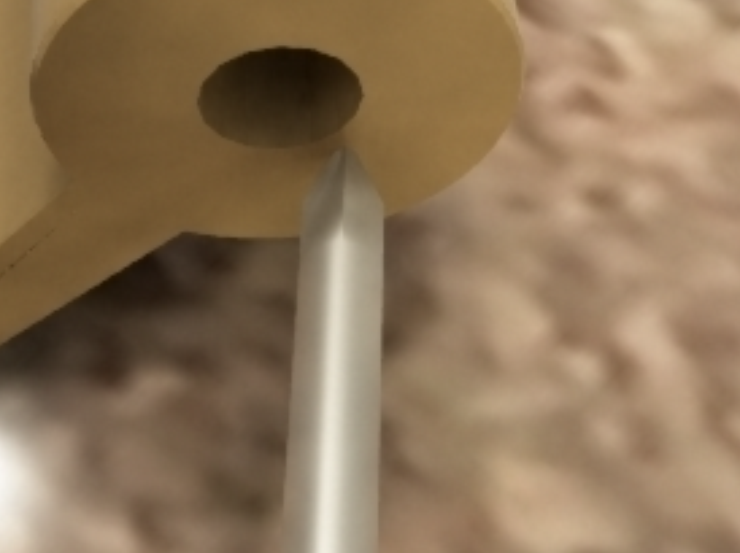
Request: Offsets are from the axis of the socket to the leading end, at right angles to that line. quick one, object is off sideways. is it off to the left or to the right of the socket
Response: to the right

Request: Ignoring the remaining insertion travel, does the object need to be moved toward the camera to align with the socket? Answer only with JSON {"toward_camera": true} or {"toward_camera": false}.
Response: {"toward_camera": true}

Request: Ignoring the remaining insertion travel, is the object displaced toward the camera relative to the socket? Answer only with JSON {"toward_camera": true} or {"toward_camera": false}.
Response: {"toward_camera": false}

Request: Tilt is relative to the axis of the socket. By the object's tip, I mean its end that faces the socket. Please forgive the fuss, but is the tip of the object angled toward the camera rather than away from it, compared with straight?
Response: No

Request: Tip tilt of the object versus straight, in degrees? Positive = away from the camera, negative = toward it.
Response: +9°

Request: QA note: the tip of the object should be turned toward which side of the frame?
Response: Left
